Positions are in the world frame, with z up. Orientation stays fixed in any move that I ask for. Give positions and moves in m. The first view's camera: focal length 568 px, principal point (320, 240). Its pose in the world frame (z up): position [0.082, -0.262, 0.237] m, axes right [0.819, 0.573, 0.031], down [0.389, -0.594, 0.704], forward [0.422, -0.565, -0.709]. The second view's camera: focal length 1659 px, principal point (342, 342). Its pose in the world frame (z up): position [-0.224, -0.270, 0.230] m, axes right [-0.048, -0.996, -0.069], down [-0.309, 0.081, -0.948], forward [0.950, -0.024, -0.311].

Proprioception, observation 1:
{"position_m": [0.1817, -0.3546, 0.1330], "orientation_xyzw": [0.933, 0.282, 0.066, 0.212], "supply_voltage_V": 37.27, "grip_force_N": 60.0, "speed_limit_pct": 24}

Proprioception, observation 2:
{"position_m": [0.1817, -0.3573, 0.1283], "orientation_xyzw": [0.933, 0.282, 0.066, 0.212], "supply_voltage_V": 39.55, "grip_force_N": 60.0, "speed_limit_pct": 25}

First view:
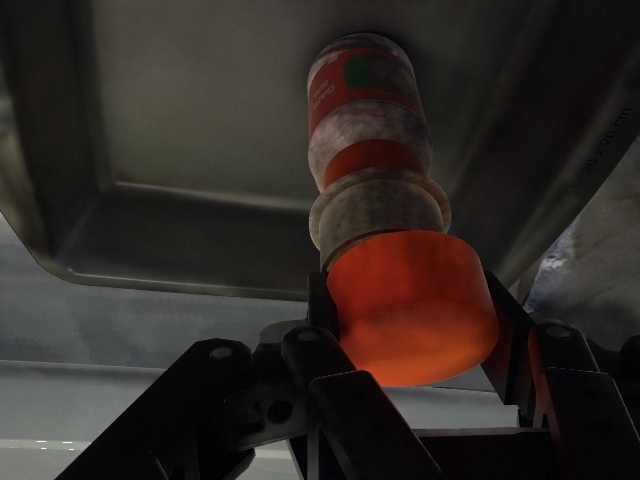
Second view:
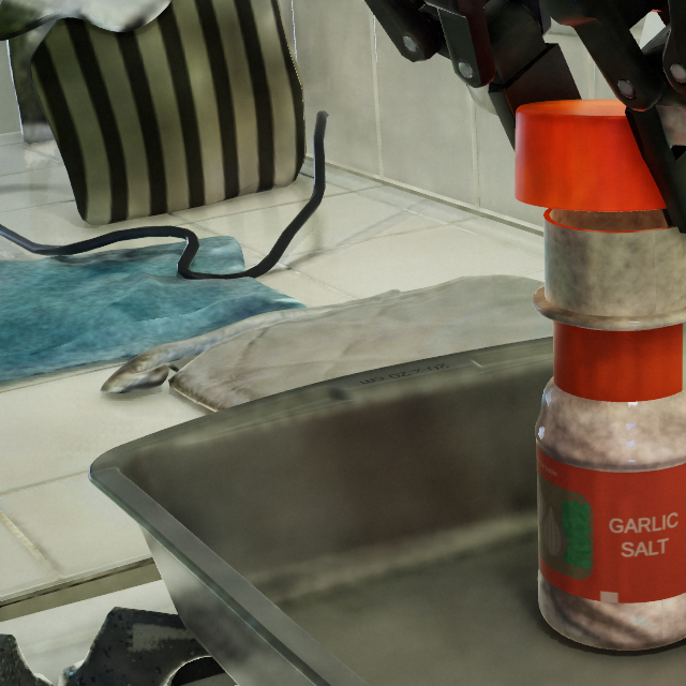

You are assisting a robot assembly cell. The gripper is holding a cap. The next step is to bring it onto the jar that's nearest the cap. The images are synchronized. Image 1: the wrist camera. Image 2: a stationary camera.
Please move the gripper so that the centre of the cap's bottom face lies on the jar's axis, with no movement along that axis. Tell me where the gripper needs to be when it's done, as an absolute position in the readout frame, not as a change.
[0.1800, -0.3616, 0.1283]
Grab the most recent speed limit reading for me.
25%
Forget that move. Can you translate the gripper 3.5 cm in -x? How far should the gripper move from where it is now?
[-0.0350, 0.0000, 0.0000]
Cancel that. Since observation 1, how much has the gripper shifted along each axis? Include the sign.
[0.0000, -0.0027, -0.0047]
